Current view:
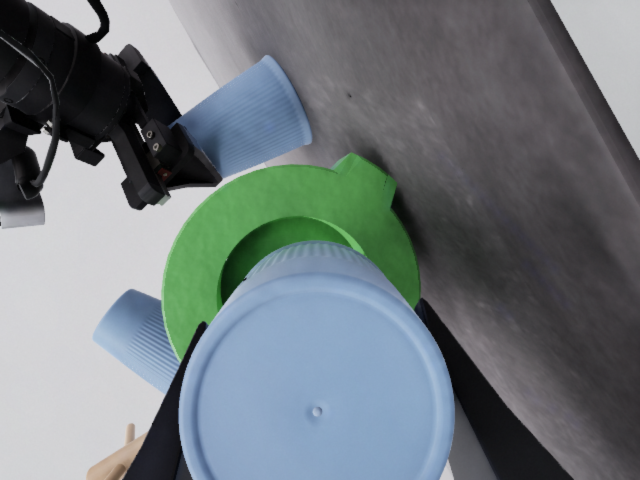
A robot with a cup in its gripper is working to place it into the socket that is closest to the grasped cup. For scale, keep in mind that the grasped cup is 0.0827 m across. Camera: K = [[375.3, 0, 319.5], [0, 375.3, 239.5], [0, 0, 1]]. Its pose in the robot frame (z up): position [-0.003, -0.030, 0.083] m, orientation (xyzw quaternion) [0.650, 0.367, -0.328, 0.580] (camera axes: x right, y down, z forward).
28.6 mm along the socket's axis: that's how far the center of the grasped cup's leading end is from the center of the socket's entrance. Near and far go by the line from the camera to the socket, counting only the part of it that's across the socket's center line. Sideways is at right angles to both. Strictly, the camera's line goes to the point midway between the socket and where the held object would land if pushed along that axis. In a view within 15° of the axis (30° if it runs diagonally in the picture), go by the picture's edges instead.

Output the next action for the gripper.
Swing the cup's tail end 4 deg right and 11 deg farther from the camera, pivoting on its leading end. Move the cup 10 mm closer to the camera. Then push it straight in.

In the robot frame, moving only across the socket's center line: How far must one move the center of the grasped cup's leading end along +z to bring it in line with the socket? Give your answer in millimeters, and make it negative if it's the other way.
0

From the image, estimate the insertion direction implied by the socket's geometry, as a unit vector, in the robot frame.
[-0.15, -0.99, 0.00]

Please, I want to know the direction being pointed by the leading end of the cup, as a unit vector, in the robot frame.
[0.05, -1.00, -0.06]

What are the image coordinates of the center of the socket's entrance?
[298, 296]

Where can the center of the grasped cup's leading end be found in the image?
[315, 325]

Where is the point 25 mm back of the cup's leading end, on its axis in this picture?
[316, 335]

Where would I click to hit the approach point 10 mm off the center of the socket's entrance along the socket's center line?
[301, 300]

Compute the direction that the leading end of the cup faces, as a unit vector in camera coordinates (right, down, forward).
[-0.02, 0.07, 1.00]

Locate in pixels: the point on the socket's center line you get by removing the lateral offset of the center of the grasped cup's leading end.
[305, 309]

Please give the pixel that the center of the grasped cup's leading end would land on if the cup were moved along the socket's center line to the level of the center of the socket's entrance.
[307, 310]
